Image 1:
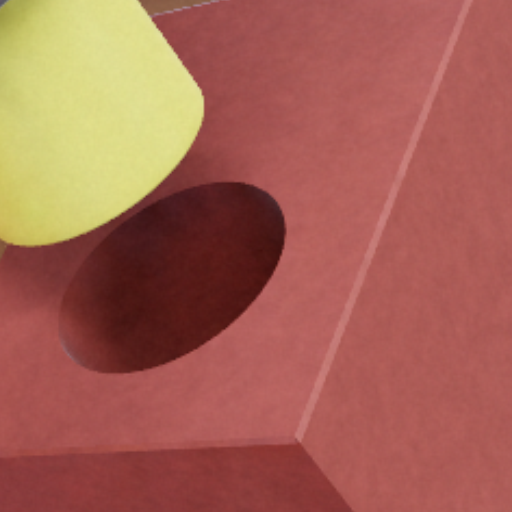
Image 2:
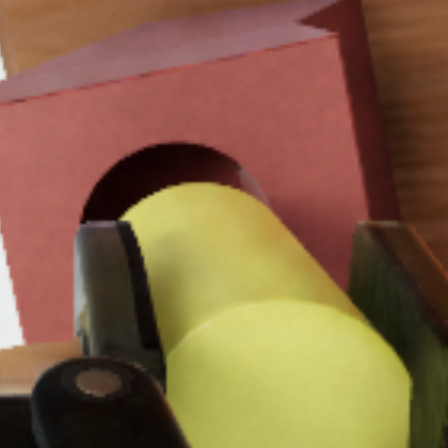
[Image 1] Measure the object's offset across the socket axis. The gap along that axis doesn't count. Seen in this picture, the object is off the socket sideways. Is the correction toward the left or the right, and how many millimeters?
Toward the left, 2 mm
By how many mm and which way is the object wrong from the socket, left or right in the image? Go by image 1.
2 mm right
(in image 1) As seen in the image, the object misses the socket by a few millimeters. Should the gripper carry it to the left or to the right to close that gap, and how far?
To the left, 2 mm
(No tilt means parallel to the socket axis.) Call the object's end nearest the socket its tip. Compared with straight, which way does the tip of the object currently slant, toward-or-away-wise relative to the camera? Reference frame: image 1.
Toward the camera
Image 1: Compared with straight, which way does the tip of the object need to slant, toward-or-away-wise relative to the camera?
Away from the camera
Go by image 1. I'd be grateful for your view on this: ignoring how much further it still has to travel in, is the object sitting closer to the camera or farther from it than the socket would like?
farther
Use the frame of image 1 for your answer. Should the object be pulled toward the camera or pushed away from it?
pulled
